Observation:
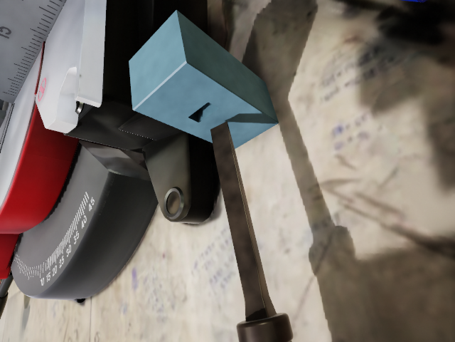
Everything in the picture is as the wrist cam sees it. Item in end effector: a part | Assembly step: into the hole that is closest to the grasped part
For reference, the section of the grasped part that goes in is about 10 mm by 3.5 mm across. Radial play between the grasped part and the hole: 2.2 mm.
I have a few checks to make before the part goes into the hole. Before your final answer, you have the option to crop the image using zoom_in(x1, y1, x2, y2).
zoom_in(170, 90, 270, 190)
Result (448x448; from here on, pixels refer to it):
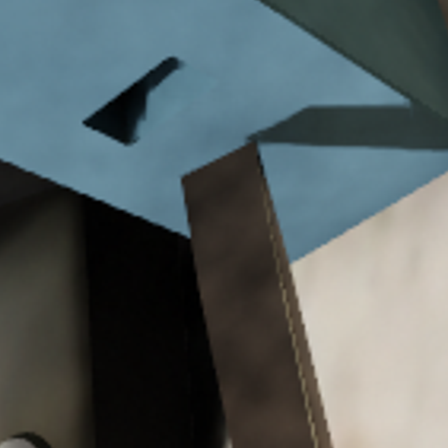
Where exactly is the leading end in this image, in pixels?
[218, 159]
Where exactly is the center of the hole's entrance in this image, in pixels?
[149, 103]
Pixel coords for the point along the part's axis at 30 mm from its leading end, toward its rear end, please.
[271, 397]
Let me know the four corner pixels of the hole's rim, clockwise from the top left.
[79, 123], [171, 54], [219, 82], [129, 146]
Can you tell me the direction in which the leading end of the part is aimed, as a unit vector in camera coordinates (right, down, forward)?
[-0.20, -0.89, 0.40]
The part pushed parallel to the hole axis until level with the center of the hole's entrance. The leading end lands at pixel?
[209, 122]
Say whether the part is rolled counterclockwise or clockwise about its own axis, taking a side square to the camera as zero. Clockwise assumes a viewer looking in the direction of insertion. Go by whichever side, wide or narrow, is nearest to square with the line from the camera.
Counterclockwise
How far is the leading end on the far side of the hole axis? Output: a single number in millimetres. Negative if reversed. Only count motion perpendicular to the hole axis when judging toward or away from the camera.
6
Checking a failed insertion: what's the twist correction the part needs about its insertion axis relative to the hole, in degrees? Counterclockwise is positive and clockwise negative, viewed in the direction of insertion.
12°
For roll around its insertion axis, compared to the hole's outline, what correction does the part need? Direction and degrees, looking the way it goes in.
Counterclockwise 12°
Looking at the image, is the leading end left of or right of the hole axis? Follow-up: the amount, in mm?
Right, 6 mm
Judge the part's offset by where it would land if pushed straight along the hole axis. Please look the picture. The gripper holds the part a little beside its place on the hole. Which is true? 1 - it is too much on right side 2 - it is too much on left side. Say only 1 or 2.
1
